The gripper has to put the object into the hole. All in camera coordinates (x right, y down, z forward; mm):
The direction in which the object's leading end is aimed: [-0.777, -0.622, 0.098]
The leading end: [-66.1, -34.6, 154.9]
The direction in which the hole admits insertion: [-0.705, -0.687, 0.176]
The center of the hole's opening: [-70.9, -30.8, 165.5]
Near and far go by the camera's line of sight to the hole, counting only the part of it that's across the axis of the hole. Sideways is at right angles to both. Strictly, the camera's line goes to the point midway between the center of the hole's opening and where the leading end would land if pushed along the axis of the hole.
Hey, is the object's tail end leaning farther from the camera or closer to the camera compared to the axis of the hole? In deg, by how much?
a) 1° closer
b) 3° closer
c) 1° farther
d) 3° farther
d
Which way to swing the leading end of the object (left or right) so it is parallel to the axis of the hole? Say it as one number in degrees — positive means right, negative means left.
+6
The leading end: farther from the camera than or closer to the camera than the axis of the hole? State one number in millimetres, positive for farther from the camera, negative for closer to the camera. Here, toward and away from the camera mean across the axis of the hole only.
-11
